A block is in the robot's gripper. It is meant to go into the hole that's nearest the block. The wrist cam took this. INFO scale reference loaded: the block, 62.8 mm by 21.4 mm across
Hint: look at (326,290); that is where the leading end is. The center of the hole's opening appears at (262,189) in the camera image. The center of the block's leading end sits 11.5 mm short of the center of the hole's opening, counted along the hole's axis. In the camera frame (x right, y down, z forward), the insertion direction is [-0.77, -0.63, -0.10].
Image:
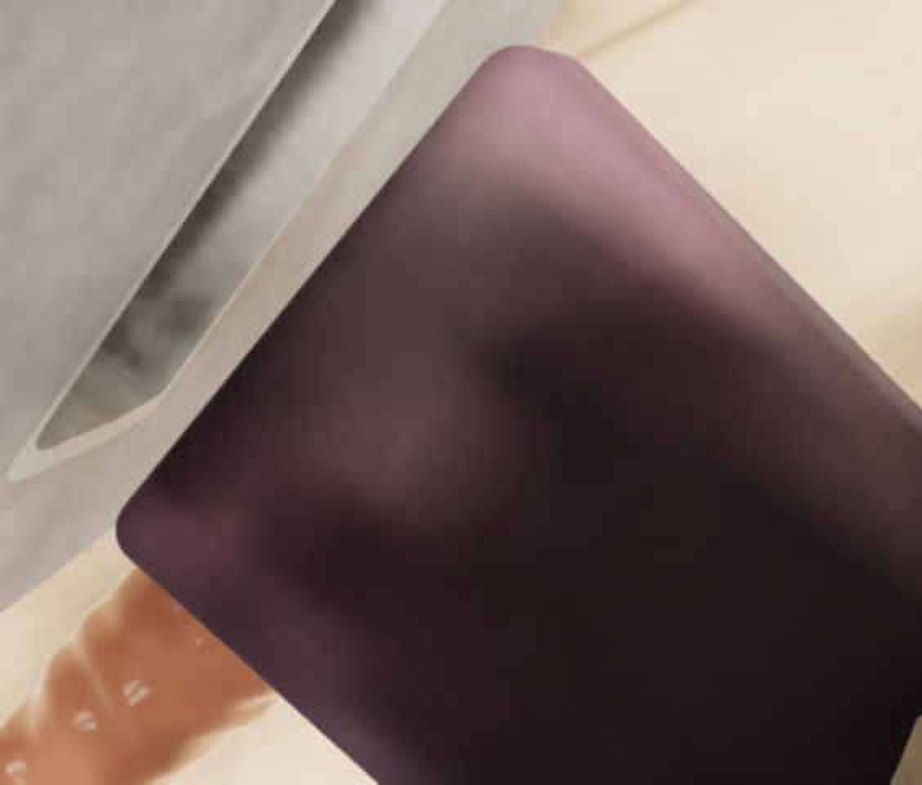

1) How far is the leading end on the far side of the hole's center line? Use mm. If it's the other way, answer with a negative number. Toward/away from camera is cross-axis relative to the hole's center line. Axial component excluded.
-3.3

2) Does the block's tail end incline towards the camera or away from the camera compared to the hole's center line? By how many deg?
1° towards

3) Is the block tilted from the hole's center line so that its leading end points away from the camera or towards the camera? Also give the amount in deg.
1° away

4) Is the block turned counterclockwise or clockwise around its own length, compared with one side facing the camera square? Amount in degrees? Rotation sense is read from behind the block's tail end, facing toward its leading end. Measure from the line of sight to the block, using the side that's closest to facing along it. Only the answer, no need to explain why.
28° counterclockwise
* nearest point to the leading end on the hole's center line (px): (357,266)

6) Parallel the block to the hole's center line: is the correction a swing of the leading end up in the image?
no

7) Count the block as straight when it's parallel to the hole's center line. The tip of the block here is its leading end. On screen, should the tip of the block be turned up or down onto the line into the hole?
down

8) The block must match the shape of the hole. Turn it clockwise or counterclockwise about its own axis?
clockwise
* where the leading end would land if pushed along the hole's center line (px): (227,211)
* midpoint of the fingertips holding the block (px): (817,731)
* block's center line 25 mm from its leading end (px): (517,474)
